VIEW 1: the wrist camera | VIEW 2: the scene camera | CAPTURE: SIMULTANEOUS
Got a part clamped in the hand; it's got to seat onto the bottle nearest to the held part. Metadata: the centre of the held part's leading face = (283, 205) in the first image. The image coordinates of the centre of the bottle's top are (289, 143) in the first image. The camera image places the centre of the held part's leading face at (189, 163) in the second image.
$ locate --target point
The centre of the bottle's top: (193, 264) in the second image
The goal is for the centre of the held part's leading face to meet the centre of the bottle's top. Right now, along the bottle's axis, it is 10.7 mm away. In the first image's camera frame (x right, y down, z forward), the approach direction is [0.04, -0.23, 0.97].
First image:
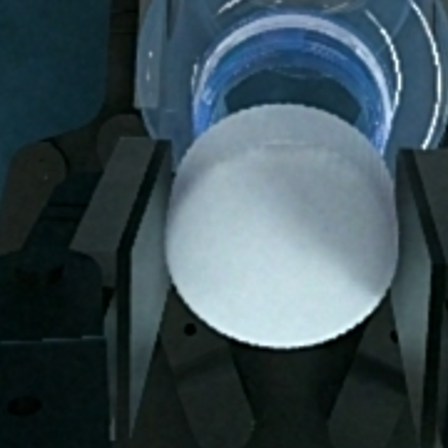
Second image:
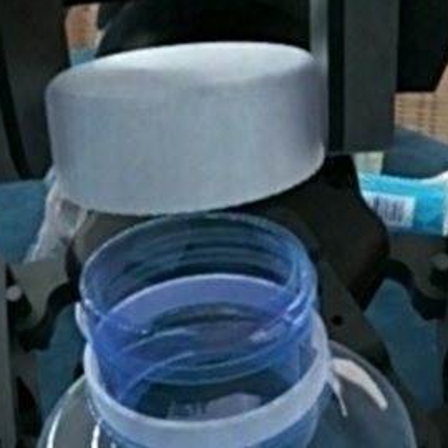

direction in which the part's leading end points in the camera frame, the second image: [-0.01, 0.91, 0.41]
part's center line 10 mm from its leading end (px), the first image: (281, 243)
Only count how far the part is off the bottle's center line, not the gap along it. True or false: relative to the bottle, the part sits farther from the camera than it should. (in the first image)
True
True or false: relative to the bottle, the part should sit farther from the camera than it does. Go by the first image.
False
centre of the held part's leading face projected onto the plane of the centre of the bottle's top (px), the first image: (286, 174)
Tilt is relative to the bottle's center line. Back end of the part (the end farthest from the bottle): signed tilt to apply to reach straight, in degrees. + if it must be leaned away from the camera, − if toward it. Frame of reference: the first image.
-4.9°
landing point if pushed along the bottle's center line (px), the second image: (198, 243)
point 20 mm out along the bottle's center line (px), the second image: (176, 101)
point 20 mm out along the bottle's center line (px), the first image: (283, 200)
